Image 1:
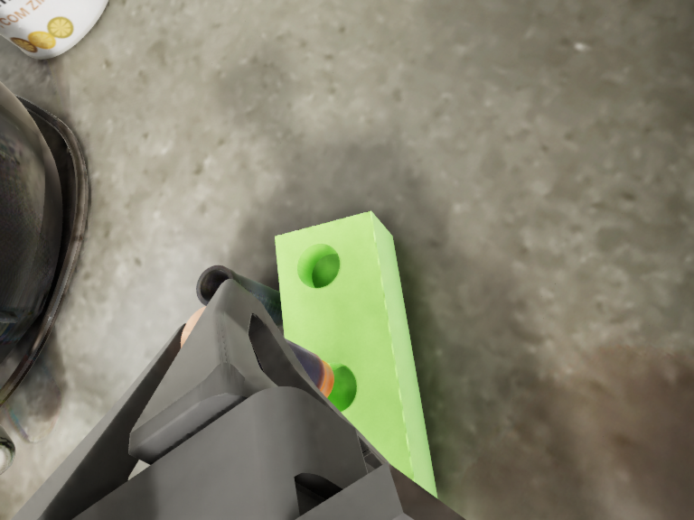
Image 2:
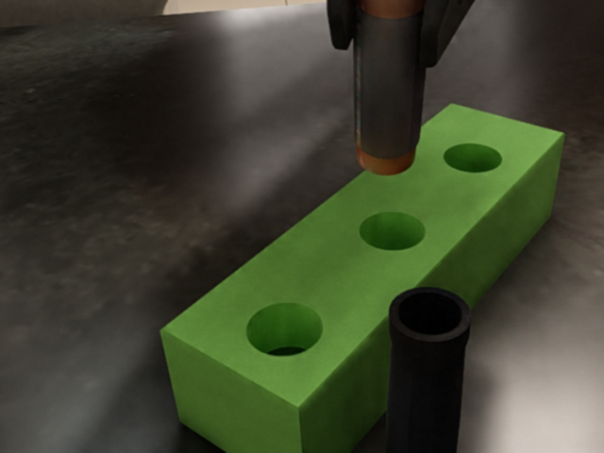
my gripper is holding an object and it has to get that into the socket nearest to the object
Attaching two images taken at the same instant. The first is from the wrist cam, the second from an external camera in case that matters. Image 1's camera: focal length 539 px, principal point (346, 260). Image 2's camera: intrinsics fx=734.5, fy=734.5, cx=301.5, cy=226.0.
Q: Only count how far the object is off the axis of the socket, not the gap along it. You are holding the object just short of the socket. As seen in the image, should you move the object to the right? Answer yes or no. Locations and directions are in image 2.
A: Yes

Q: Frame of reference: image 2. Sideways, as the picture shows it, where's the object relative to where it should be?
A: Too far left

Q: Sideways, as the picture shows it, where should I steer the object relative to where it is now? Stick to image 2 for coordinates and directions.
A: Further right

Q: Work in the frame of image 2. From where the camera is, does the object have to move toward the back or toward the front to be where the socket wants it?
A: front

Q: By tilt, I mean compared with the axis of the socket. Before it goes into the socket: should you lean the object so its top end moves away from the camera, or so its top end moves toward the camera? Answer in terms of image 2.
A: away

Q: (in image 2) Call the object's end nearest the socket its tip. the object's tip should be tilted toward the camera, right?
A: yes
